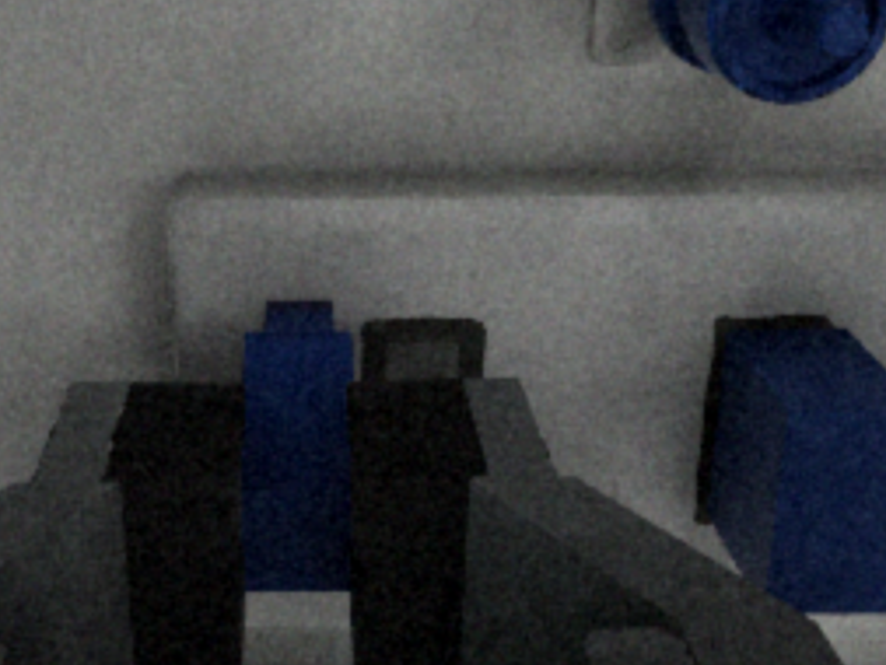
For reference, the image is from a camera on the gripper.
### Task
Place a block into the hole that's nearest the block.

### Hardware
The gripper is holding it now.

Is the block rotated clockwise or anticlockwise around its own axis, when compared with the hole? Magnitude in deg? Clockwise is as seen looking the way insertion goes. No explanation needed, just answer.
1.2° clockwise
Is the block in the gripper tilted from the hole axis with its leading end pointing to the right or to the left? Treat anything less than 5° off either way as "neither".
neither
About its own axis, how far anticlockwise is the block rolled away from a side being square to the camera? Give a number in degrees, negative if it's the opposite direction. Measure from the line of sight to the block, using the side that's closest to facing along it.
0.6
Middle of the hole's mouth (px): (421, 426)
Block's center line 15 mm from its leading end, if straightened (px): (294, 461)
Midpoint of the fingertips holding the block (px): (297, 441)
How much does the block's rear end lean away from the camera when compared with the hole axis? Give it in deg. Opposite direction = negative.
1.2
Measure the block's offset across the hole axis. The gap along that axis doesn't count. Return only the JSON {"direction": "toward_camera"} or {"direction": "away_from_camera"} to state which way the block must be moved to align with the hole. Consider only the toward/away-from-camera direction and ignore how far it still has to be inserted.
{"direction": "away_from_camera"}
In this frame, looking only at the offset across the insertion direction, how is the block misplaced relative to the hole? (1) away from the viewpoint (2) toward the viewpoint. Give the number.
2
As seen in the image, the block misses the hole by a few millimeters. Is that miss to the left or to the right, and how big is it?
To the left, 12.3 mm
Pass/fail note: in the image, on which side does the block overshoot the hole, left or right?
Left
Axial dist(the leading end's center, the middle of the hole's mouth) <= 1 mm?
Yes
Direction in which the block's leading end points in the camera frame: [-0.01, -0.35, 0.94]
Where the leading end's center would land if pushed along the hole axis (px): (299, 380)
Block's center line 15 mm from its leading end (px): (297, 464)
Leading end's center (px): (298, 382)
